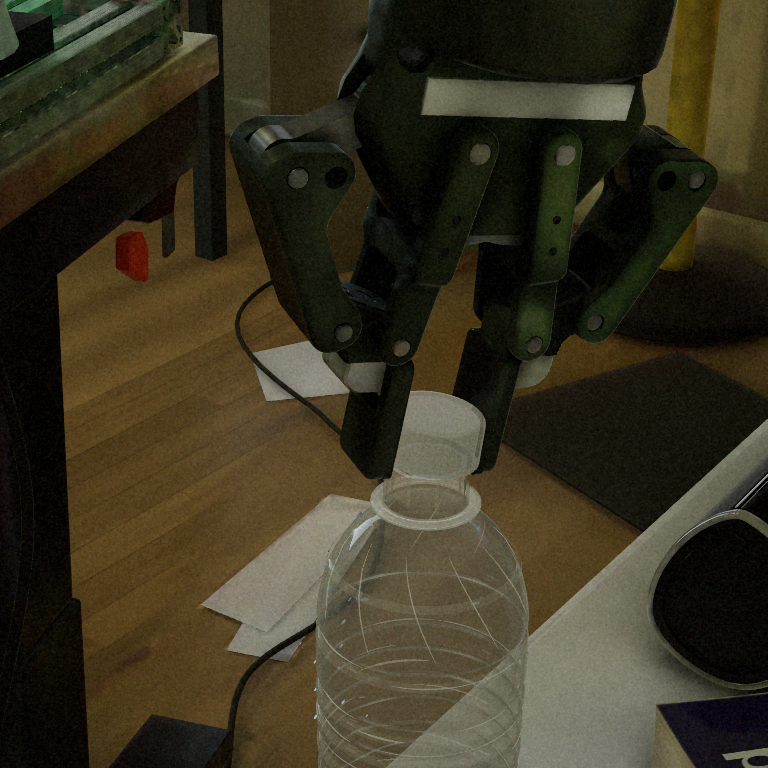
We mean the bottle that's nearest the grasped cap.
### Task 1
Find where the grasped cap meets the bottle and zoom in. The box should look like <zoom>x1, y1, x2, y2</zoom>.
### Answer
<zoom>340, 370, 510, 540</zoom>
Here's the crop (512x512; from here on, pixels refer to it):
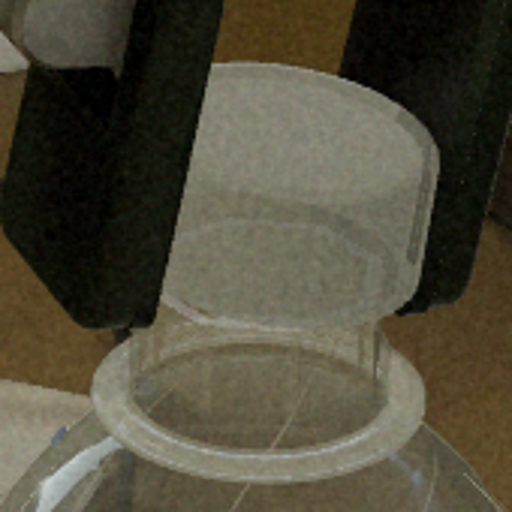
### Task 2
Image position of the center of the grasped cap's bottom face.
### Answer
x=266, y=254
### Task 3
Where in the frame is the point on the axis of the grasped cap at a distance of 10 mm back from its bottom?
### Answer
x=283, y=160
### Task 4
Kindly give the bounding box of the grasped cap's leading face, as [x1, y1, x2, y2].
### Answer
[113, 181, 418, 330]
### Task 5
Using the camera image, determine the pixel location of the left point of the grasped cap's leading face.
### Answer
x=112, y=230
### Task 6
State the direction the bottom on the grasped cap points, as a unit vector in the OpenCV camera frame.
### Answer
[-0.15, 0.89, 0.42]
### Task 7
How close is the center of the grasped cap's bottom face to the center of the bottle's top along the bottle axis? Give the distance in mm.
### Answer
4 mm
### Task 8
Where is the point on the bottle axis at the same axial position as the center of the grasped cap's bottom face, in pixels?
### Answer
x=263, y=239
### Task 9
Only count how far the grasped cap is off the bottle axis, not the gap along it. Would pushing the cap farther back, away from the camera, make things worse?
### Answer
No
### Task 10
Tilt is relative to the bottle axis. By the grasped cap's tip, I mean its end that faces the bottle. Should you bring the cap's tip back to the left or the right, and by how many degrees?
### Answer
The right, 7.9°
